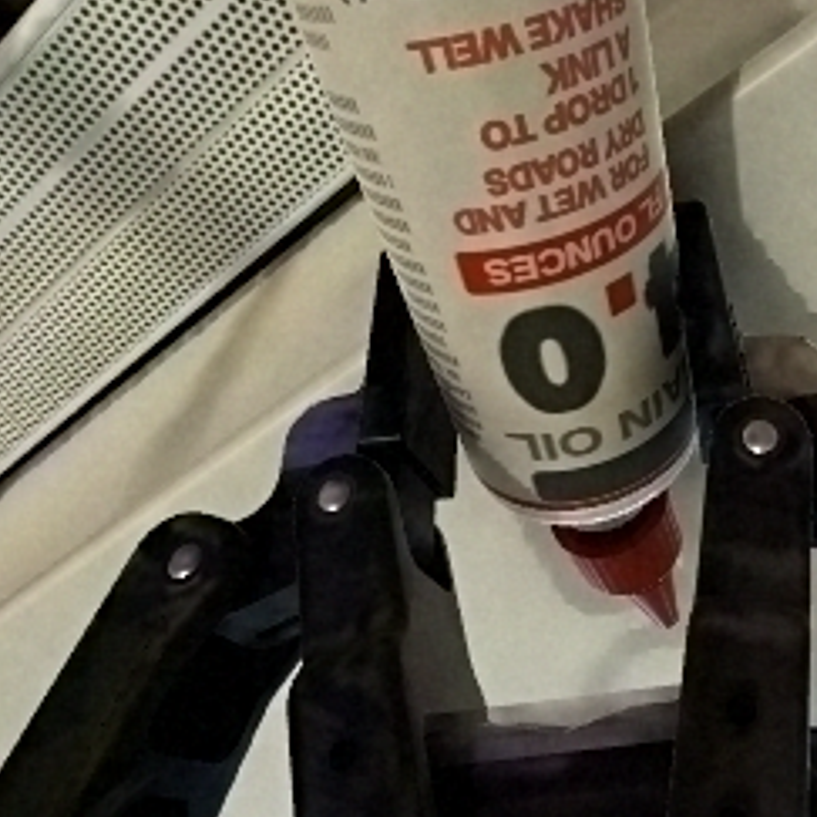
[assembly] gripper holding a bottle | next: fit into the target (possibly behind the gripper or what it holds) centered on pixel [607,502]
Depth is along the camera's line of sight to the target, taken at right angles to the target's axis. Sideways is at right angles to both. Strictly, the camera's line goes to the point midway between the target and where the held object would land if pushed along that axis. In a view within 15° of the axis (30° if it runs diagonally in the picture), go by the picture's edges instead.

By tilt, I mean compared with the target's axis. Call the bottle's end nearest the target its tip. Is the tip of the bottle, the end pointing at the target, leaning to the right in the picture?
No

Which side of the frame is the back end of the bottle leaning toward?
Right

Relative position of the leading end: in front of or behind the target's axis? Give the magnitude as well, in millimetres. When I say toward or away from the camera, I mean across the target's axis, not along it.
0.2 mm behind
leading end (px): (600, 491)
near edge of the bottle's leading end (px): (619, 527)
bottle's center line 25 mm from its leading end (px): (576, 396)
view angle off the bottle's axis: 42 degrees
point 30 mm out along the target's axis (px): (553, 397)
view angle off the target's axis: 41 degrees
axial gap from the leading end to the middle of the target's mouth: 3.4 mm
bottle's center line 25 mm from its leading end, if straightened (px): (555, 403)
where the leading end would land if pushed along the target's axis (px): (606, 501)
